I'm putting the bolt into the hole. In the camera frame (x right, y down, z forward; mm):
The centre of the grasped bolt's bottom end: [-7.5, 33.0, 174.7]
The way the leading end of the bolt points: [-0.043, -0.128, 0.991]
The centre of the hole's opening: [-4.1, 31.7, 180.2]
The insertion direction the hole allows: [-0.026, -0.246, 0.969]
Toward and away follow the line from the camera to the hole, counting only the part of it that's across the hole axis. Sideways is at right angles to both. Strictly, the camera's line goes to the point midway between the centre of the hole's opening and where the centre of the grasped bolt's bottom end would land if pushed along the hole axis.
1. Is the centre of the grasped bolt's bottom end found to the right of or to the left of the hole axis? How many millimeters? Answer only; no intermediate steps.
left, 4 mm
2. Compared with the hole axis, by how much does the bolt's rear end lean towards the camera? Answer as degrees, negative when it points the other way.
7
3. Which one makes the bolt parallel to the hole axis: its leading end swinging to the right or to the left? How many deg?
right, 1 degree
